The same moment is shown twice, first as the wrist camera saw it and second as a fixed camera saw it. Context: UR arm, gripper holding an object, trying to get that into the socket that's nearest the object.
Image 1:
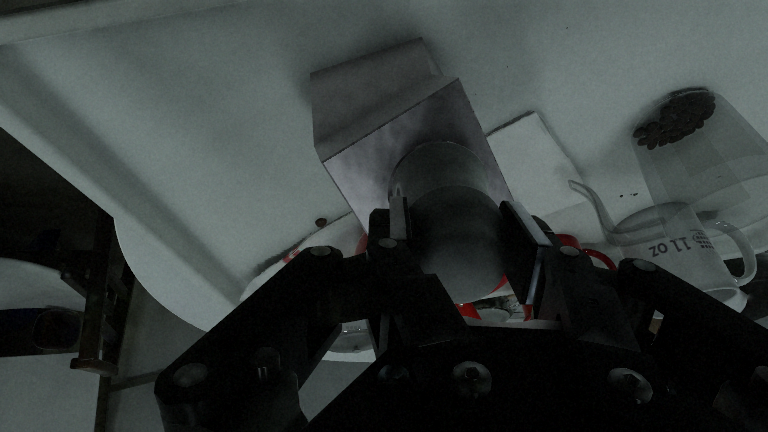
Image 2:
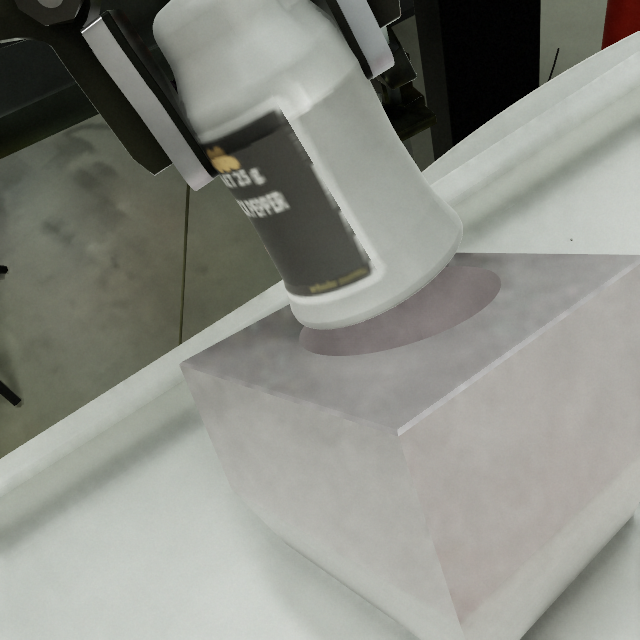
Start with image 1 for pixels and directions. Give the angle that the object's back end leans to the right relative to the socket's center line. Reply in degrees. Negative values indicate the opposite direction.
-13
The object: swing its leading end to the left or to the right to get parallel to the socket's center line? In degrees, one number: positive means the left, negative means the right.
13
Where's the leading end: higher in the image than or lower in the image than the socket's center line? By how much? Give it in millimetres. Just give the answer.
4.0 mm higher
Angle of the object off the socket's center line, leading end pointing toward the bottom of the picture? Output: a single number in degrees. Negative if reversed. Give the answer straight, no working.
-7
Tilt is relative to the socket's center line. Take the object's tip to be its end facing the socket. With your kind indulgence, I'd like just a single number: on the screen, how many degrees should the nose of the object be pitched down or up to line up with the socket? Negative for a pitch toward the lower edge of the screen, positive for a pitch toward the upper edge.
-7°
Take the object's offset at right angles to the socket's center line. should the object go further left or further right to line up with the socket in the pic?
further right
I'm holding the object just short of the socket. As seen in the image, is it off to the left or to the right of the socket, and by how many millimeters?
To the left, 1.3 mm
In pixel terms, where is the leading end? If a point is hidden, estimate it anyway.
(439, 187)
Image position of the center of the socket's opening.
(435, 189)
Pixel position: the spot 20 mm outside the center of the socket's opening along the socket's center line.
(450, 202)
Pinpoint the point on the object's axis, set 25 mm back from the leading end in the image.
(446, 211)
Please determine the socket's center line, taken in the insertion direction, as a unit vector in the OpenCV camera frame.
[-0.23, -0.33, 0.92]
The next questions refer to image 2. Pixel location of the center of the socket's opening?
(397, 307)
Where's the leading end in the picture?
(377, 269)
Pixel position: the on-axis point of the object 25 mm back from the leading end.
(323, 179)
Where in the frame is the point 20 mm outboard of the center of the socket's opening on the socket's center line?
(372, 226)
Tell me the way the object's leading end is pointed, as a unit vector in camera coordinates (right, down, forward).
[0.50, 0.76, 0.42]
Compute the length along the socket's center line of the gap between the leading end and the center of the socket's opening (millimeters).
9.1
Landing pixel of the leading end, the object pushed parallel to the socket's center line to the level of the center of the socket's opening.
(388, 304)
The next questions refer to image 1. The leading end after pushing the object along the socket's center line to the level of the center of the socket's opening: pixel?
(433, 182)
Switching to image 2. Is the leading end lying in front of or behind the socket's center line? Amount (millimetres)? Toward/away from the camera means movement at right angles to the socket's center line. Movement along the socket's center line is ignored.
3.7 mm behind
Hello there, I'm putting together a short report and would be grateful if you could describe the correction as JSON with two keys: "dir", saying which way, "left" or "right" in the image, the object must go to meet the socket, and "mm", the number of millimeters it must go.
{"dir": "right", "mm": 1.8}
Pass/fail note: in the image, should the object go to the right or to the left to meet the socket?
To the right
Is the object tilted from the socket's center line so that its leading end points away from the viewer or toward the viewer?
away
